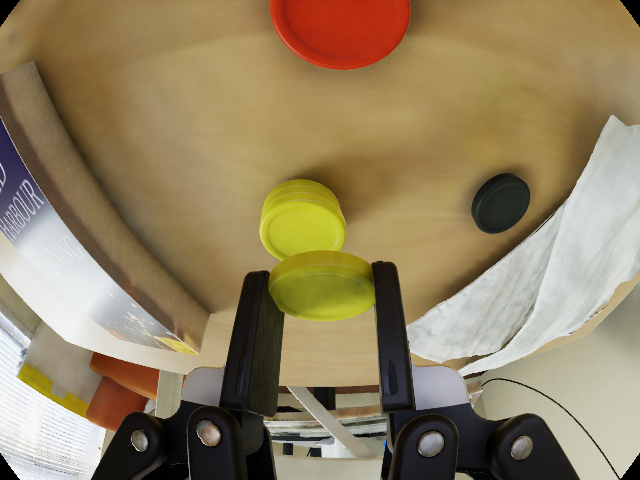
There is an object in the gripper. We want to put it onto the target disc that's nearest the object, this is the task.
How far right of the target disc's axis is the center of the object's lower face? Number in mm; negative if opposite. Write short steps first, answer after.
Leading end at (323,282), target disc at (302,237)
Gap along the axis ≈ 22.9 mm
Pushed straight on, it lands at (323,231)
Its miss has a component of 20.5 px right
Scale that way ≈ 2.81 px/mm
Offset = 20.5 / 2.81 = 7.3 mm
Answer: 7.3

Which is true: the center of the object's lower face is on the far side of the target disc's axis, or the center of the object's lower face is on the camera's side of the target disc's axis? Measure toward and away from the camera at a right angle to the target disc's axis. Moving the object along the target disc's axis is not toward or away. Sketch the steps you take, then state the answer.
Leading end at (323,282), target disc at (302,237)
Gap along the axis ≈ 22.9 mm
Pushed straight on, it lands at (323,231)
Its miss has a component of 6.6 px towards the camera
Scale that way ≈ 2.12 px/mm
Offset = 6.6 / 2.12 = 3.1 mm
Answer: camera's side

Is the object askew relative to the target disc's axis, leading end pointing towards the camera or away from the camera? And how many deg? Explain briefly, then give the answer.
Leading end at (323,282)
10 mm back along its center line: (323,313)
If it were straight, that would be at (324,311)
The difference has a component of 2.3 px away from the camera
At about 1.95 px/mm, that's 2.3 / 1.95 = 1.2 mm
Its back end leans asin(1.2 / 10) = 7° that way, so its leading end points towards the camera
Answer: towards, 7°
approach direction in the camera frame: [0.00, -0.67, 0.74]
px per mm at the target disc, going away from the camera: 2.1
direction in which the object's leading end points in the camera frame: [0.01, -0.75, 0.66]
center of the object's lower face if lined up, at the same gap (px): (298,288)
